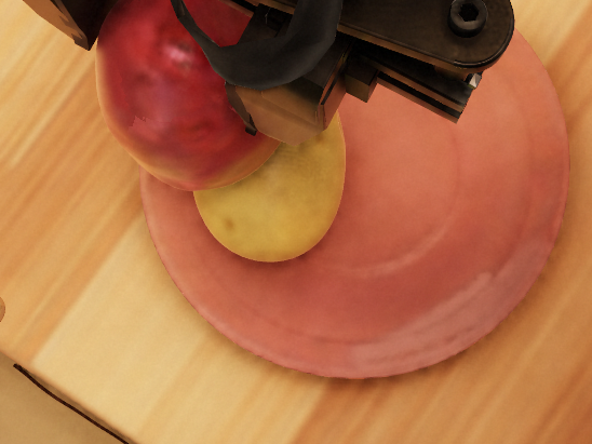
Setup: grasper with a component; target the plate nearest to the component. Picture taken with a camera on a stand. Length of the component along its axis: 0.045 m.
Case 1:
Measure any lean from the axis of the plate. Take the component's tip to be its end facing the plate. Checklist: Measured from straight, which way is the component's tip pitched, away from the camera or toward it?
The tip is pitched 9° away from the camera.
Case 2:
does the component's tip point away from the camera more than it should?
yes
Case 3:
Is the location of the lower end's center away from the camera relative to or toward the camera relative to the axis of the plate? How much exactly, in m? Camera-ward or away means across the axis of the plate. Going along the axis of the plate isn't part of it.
Away, 0.0120 m
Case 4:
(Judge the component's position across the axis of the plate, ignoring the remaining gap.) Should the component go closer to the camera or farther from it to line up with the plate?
Closer
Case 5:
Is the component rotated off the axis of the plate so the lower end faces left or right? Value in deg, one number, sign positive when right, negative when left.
3
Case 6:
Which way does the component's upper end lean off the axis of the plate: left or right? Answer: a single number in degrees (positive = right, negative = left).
-3
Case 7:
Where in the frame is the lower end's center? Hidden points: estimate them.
(208, 92)
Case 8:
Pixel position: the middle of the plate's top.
(356, 165)
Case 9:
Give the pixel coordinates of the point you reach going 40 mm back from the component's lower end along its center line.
(175, 52)
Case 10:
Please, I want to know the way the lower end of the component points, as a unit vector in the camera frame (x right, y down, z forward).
[-0.02, -0.01, 1.00]
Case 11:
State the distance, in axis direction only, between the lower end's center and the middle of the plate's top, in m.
0.0338 m
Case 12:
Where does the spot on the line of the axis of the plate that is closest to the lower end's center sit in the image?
(354, 121)
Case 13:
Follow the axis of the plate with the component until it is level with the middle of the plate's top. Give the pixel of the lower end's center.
(227, 139)
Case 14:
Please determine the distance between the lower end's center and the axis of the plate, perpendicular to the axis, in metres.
0.0300 m
